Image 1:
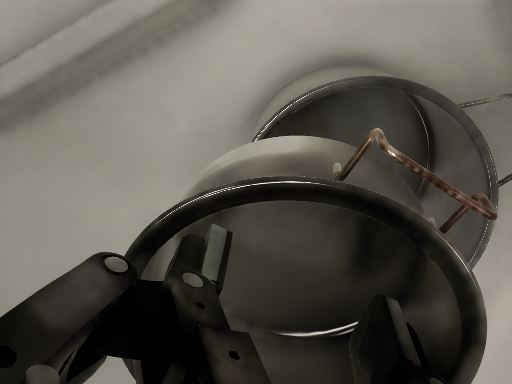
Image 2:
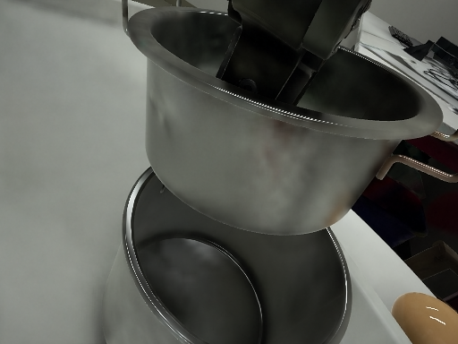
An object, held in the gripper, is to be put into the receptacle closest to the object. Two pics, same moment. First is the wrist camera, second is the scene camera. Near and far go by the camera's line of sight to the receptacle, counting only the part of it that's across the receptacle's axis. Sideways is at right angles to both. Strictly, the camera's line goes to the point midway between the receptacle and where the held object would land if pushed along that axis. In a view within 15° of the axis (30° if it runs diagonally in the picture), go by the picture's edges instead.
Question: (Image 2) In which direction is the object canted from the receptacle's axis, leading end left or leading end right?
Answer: Right

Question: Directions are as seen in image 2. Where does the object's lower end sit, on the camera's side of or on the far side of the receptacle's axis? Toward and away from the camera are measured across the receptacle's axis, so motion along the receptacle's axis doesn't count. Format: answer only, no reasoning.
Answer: Far side

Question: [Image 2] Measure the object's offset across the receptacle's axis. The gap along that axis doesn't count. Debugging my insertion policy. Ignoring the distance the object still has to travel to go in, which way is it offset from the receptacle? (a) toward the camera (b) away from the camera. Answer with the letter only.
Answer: b
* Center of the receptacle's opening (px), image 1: (364, 211)
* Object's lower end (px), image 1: (298, 246)
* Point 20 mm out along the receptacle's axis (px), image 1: (375, 232)
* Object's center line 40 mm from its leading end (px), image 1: (292, 329)
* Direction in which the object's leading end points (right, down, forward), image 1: [0.11, -0.50, 0.86]
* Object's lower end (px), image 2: (250, 161)
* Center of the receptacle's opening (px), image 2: (249, 234)
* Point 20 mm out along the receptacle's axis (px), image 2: (274, 203)
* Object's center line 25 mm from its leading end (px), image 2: (268, 106)
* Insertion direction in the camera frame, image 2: [-0.42, 0.67, 0.61]
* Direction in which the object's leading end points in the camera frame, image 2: [-0.23, 0.78, 0.57]
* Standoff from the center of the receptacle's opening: 15.8 mm
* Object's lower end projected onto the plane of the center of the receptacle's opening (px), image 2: (233, 185)
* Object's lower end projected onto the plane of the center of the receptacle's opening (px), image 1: (296, 228)

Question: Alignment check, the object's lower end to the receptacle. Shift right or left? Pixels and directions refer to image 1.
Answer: Right

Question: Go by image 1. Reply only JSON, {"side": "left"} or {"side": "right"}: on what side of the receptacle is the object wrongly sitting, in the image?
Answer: {"side": "left"}
